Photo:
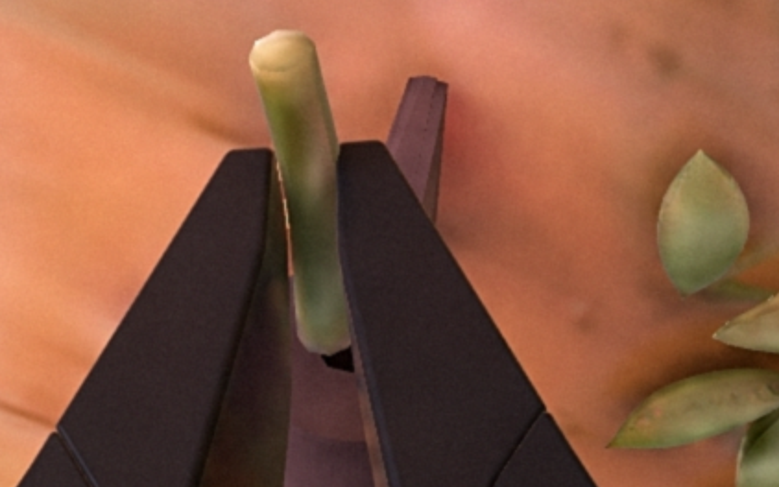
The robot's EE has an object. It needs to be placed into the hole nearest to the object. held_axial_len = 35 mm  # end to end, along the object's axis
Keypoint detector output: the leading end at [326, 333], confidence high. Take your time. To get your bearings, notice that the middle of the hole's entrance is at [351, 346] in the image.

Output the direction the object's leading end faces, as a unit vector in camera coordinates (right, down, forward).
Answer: [0.15, 0.82, 0.55]

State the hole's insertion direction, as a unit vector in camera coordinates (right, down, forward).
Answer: [0.04, 0.83, 0.56]

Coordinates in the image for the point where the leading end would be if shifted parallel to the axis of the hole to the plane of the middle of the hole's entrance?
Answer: [325, 379]

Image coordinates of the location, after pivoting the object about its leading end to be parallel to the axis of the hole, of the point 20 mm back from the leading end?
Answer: [329, 177]

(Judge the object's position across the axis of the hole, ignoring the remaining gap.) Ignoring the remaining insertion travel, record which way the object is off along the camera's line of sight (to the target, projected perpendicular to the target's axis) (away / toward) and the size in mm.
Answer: Toward, 4.1 mm

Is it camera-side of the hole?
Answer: Yes.

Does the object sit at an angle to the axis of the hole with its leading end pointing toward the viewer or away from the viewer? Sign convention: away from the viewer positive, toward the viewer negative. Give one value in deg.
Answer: +1

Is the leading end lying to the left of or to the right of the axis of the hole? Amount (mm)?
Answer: 2.4 mm left

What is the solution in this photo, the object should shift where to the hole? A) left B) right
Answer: B

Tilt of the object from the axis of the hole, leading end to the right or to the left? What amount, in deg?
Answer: 7° right
